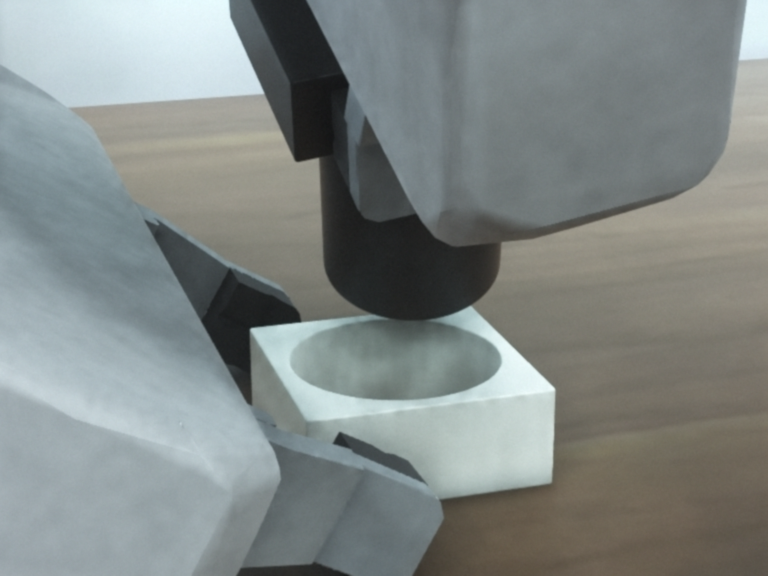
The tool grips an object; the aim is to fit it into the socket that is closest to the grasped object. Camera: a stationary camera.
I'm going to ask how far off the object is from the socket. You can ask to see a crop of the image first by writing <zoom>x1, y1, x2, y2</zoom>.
<zoom>170, 60, 630, 520</zoom>
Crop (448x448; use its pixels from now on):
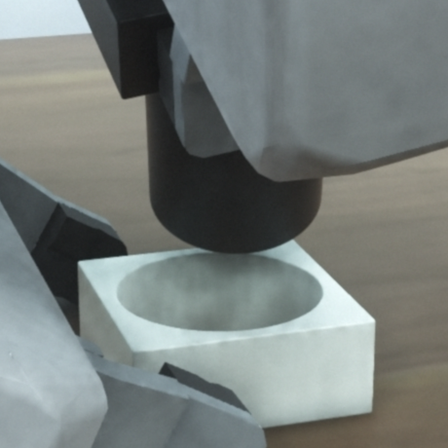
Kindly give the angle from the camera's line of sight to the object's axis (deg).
47°
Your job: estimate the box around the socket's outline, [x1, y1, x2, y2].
[115, 252, 322, 330]
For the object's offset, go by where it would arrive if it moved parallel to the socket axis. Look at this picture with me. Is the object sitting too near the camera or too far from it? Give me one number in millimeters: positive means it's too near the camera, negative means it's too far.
-21.9 mm
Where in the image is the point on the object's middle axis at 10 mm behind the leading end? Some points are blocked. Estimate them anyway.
[235, 158]
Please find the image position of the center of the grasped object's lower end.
[235, 194]
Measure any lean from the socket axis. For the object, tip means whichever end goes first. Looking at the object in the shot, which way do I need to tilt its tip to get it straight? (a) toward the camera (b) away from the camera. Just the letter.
a
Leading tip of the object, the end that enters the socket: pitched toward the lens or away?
Away
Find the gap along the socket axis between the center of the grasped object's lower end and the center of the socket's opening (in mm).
12.6 mm
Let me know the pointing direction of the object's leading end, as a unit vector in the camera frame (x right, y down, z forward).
[0.01, 0.71, 0.70]
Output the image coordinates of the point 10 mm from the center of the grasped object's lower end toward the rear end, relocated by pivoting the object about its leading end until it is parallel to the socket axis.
[235, 148]
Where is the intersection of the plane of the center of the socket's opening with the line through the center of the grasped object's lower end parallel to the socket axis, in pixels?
[235, 250]
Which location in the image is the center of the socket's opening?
[219, 289]
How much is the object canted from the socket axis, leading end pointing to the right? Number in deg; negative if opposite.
0
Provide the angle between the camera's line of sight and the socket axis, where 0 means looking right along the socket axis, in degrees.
68°
